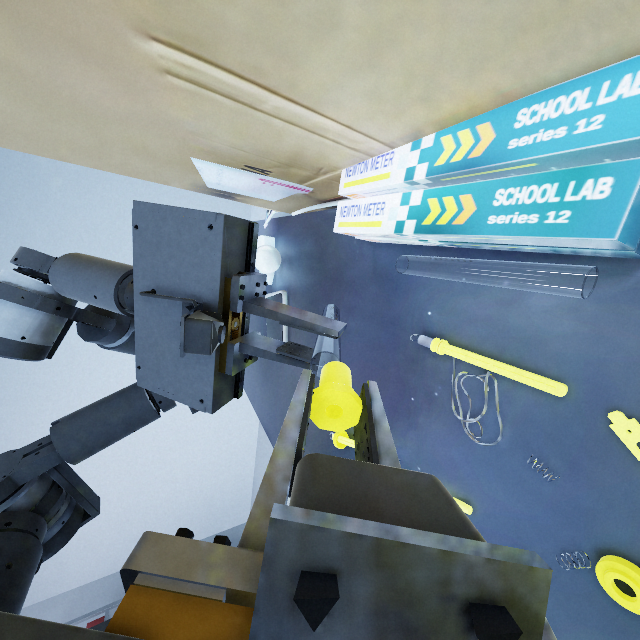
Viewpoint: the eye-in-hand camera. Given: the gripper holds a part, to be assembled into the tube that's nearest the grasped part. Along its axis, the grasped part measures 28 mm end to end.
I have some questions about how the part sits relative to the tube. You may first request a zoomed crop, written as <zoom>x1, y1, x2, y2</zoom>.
<zoom>270, 310, 390, 430</zoom>
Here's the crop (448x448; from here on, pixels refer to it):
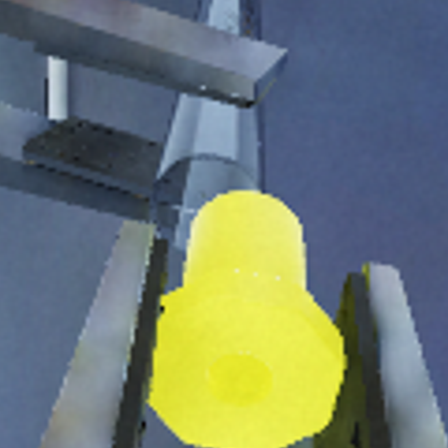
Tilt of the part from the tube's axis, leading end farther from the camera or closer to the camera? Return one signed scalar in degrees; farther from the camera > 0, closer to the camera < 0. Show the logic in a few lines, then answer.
Leading end at (246, 237)
20 mm back along its center line: (241, 331)
If it were straight, that would be at (245, 310)
The difference has a component of 22.6 px farther from the camera
At about 7.17 px/mm, that's 22.6 / 7.17 = 3.2 mm
Its back end leans asin(3.2 / 20) = 9° that way, so its leading end points closer to the camera
Answer: -9
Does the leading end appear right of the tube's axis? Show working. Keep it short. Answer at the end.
Leading end at (246, 237), tube at (207, 209)
Gap along the axis ≈ 15.9 mm
Pushed straight in, it lands at (247, 192)
Its miss has a component of 38.5 px right
Scale that way ≈ 6.26 px/mm
Offset = 38.5 / 6.26 = 6.2 mm
Answer: yes
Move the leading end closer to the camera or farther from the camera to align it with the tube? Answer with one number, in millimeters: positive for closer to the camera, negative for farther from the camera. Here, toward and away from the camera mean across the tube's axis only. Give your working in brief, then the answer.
Leading end at (246, 237), tube at (207, 209)
Gap along the axis ≈ 15.9 mm
Pushed straight in, it lands at (247, 192)
Its miss has a component of 20.4 px closer to the camera
Scale that way ≈ 5.77 px/mm
Offset = 20.4 / 5.77 = 3.5 mm
Answer: -3.5
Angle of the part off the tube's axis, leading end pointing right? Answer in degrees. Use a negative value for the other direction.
+1
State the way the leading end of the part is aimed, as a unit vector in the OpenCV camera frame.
[0.08, -0.40, 0.91]
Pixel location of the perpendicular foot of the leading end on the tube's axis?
(202, 256)
